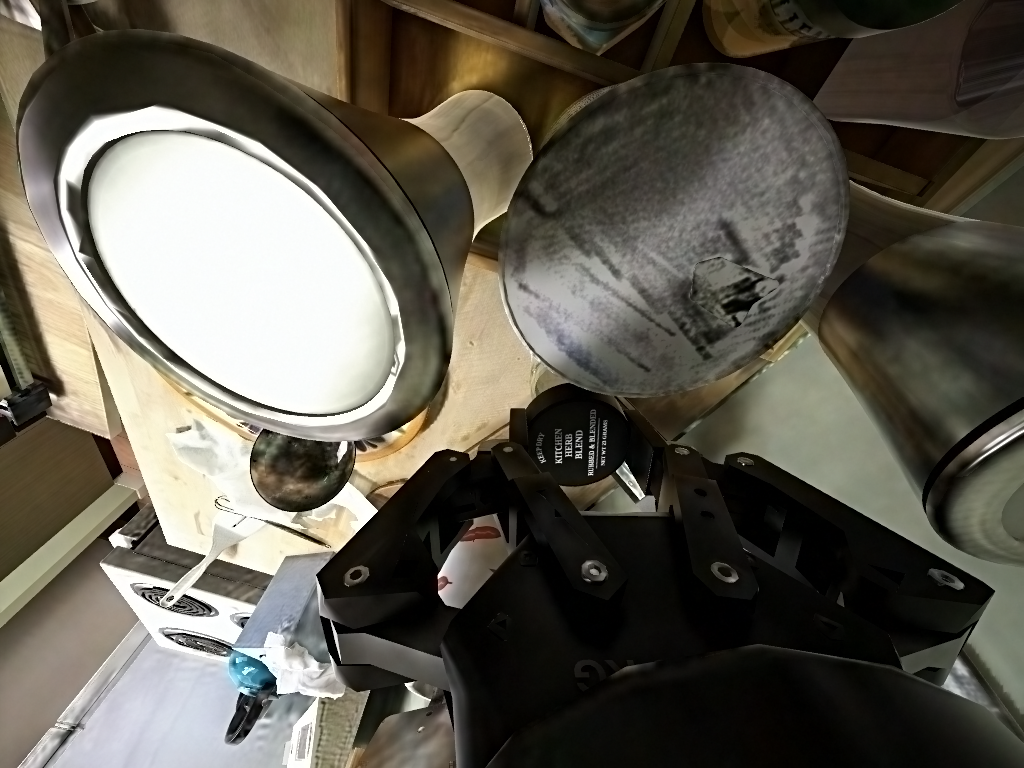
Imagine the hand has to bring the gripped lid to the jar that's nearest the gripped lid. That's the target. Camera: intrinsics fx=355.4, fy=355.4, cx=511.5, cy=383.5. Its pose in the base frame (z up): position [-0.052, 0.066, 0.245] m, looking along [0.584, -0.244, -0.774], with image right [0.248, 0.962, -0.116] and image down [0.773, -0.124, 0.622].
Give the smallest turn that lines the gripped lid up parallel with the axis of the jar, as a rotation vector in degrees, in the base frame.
[9, 10, 0]

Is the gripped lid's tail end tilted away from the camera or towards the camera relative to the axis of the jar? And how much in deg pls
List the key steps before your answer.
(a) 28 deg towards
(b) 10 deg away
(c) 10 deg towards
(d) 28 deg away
If it were straight, the gripped lid would be seen about 45° from end-on
It's seen about 35° from end-on
Its tail end leans 45 - 35 = 10° towards the camera, so its leading end points away from the camera
Answer: c

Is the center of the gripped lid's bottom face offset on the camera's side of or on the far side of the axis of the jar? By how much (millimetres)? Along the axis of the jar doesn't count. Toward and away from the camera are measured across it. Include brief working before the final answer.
Leading end at (571, 427), jar at (571, 393)
Gap along the axis ≈ 25.8 mm
Pushed straight on, it lands at (571, 392)
Its miss has a component of 0.3 px towards the camera
Scale that way ≈ 1.44 px/mm
Offset = 0.3 / 1.44 = 0.2 mm
Answer: Camera's side, 0.2 mm

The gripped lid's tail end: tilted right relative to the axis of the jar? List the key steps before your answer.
Leading end at (571, 427)
10 mm back along its center line: (575, 440)
If it were straight, that would be at (572, 443)
The difference has a component of 3.1 px right
At about 2.25 px/mm, that's 3.1 / 2.25 = 1.4 mm
Its tail end leans asin(1.4 / 10) = 8° that way, so its leading end points left
Answer: Yes
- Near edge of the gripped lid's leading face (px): (569, 382)
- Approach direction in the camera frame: [0.12, -0.62, 0.77]
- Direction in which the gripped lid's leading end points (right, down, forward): [0.00, -0.46, 0.89]
